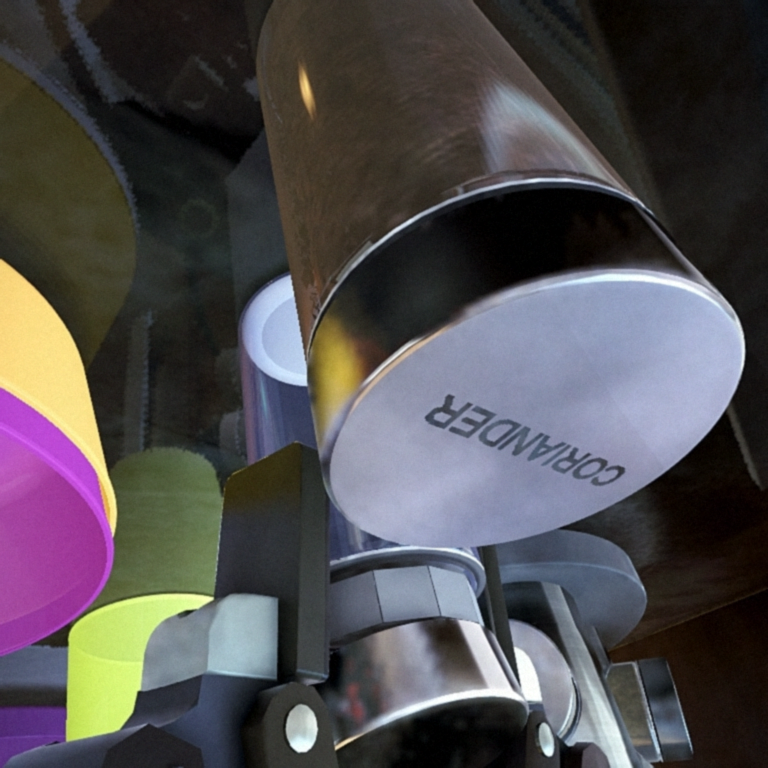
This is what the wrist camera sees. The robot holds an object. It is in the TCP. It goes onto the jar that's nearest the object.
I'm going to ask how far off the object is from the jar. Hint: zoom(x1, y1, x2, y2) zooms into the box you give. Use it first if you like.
zoom(160, 388, 540, 768)
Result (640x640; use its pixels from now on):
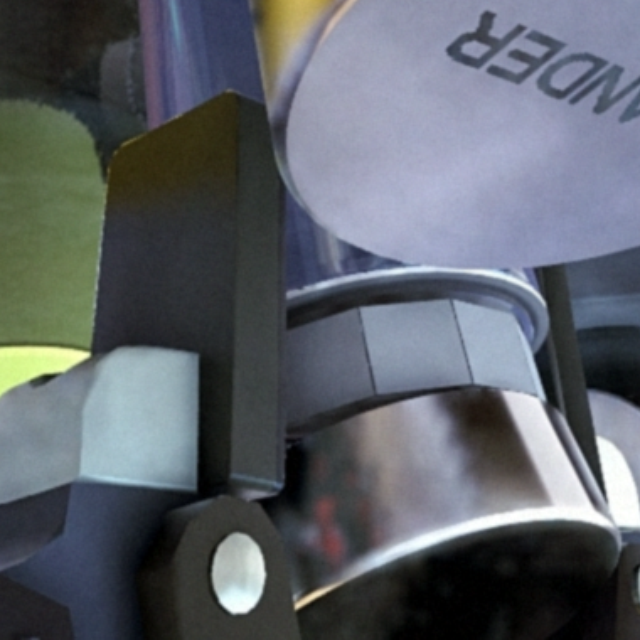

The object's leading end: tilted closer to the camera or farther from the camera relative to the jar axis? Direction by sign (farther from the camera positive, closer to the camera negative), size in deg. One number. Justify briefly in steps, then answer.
If it were straight, the object would be seen about 75° from end-on
It's seen about 68° from end-on
Its rear end leans 75 - 68 = 7° closer to the camera, so its leading end points farther from the camera
Answer: 7

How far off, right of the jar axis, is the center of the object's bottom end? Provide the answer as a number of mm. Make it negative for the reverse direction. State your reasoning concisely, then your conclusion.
Leading end at [376, 512], jar at [382, 461]
Gap along the axis ≈ 4.7 mm
Pushed straight on, it lands at [367, 465]
Its miss has a component of 15.5 px left
Scale that way ≈ 9.48 px/mm
Offset = 15.5 / 9.48 = 1.6 mm
Answer: -1.6

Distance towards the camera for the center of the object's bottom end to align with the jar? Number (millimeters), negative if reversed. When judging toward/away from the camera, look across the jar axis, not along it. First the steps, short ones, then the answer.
Leading end at [376, 512], jar at [382, 461]
Gap along the axis ≈ 4.7 mm
Pushed straight on, it lands at [367, 465]
Its miss has a component of 1.2 px farther from the camera
Scale that way ≈ 3.03 px/mm
Offset = 1.2 / 3.03 = 0.4 mm
Answer: 0.4

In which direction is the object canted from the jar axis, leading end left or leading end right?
left
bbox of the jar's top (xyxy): [205, 386, 552, 523]
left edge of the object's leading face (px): [170, 592]
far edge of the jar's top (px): [391, 511]
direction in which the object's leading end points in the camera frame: [-0.32, -0.62, 0.71]
